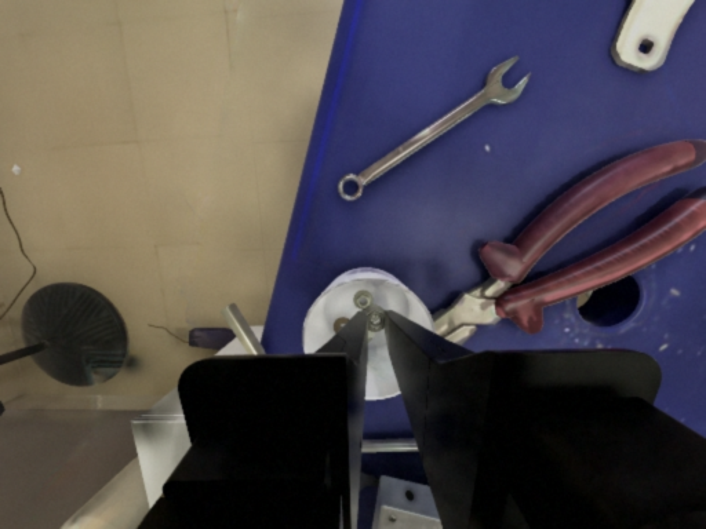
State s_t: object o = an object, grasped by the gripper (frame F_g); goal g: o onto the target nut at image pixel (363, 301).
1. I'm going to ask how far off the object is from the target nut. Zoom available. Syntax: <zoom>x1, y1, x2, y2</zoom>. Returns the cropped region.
<zoom>320, 230, 460, 370</zoom>
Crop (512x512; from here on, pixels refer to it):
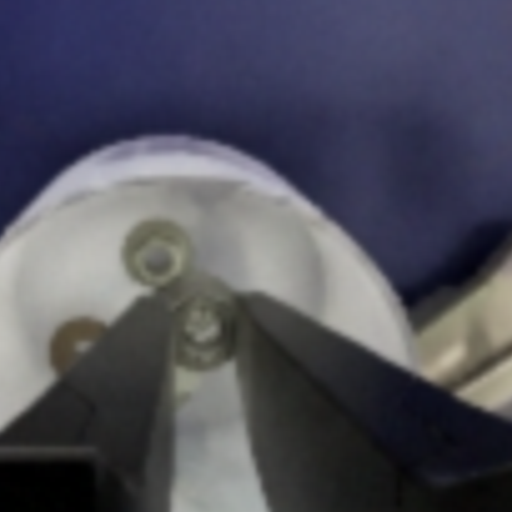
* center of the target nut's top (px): (158, 262)
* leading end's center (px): (198, 321)
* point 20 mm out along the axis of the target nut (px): (158, 303)
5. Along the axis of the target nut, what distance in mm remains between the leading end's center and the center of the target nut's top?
Unclear from this far: probably 26 to 41 mm. A closer look would settle it.
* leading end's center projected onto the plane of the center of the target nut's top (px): (189, 256)
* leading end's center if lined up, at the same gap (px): (159, 328)
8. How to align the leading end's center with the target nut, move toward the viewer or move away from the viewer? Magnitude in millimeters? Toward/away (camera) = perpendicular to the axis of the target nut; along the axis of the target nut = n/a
1 mm away
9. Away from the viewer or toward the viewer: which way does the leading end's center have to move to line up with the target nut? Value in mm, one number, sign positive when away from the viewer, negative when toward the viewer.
+1
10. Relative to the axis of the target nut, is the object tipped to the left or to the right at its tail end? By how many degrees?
Can't tell exactly from this view: somewhere between 29° left and 12° right. A closer look or another angle would help.
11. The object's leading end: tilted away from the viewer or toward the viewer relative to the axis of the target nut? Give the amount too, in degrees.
Unclear from this view: probably between 1° toward and 42° away. I'd look again from closer, or from another side.
